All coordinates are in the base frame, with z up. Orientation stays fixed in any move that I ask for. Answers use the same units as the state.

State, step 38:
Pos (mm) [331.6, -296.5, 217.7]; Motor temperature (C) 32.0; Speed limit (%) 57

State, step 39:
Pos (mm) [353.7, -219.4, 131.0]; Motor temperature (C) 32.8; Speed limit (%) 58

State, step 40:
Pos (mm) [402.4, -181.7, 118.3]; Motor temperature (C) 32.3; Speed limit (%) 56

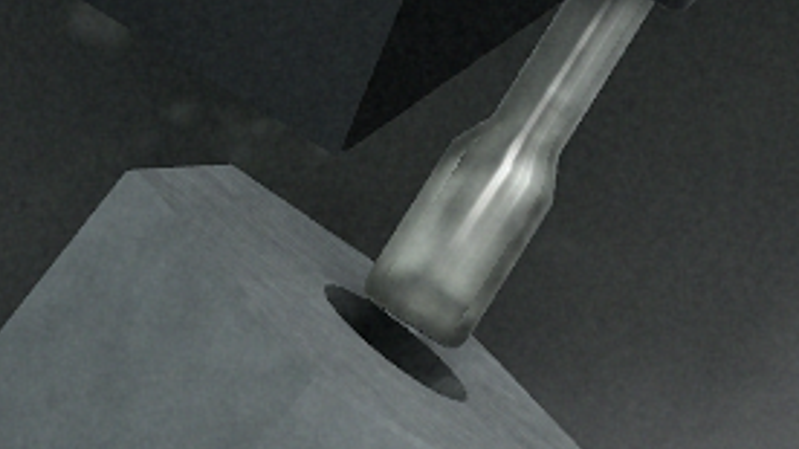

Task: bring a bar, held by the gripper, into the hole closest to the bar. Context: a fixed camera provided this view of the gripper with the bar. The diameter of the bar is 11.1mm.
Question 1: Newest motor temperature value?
32.3 C
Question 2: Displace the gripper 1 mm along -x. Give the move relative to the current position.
[-1.0, 0.0, 0.0]
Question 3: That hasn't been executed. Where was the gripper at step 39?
[353.7, -219.4, 131.0]
